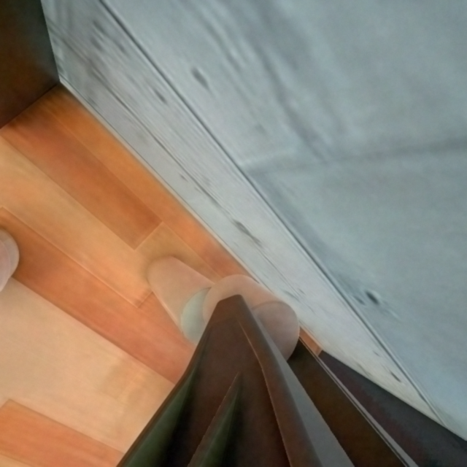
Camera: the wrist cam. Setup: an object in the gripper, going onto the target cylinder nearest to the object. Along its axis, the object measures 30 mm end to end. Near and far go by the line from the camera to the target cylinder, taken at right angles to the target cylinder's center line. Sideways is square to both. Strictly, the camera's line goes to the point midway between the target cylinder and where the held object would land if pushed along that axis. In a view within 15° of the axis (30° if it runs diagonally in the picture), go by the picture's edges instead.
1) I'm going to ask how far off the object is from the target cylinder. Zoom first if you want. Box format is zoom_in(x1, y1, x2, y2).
zoom_in(140, 220, 300, 380)
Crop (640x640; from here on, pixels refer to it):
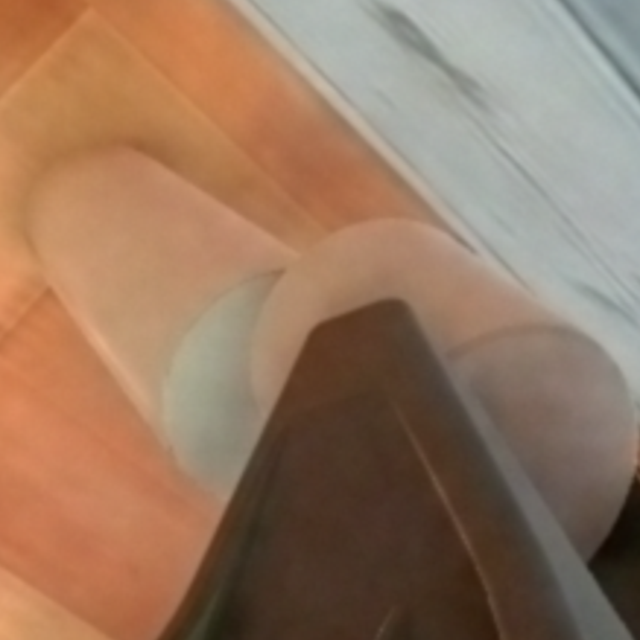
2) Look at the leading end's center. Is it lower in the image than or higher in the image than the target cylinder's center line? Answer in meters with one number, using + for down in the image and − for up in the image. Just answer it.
-0.011
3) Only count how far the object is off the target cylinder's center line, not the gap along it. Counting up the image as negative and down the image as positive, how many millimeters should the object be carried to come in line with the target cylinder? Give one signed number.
+11 mm
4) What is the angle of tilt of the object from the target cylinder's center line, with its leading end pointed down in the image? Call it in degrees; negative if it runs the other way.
-6
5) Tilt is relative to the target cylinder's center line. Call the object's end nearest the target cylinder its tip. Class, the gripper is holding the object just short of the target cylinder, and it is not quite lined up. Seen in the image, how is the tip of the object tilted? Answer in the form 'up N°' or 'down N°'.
up 6°
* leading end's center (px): [374, 342]
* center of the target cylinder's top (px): [279, 387]
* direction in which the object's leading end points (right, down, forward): [-0.39, -0.18, 0.90]
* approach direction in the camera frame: [-0.45, -0.10, 0.89]
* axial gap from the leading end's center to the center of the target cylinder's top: 0.015 m
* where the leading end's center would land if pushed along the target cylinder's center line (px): [318, 302]
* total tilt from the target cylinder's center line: 6 deg
